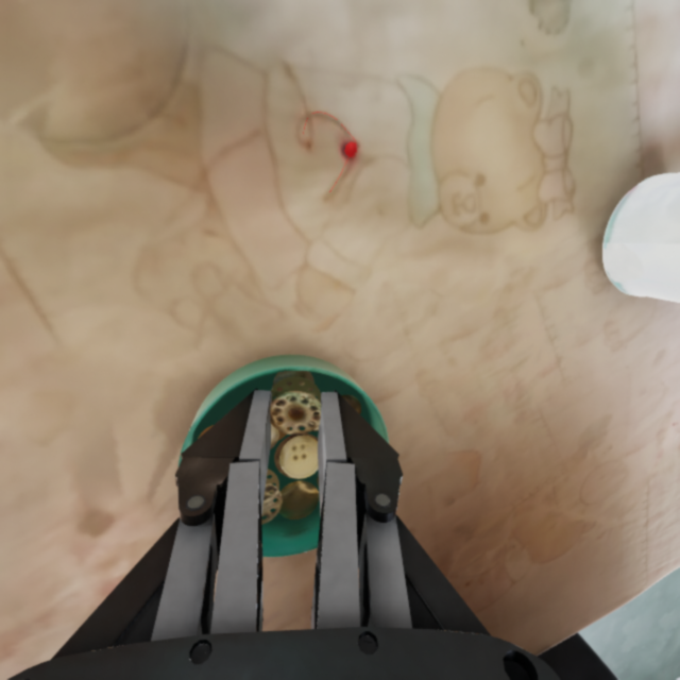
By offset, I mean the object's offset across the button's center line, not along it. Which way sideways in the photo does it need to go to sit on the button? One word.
right
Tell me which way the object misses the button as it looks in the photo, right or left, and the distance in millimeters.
Left, 1.0 millimeters
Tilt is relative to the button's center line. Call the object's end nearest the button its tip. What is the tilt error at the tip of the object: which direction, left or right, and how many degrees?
Right, 13°
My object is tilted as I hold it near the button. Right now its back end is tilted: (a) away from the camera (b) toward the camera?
a
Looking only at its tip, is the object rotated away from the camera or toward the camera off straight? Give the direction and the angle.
Toward the camera, 9°
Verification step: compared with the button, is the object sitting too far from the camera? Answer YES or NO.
YES
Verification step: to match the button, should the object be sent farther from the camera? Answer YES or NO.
NO
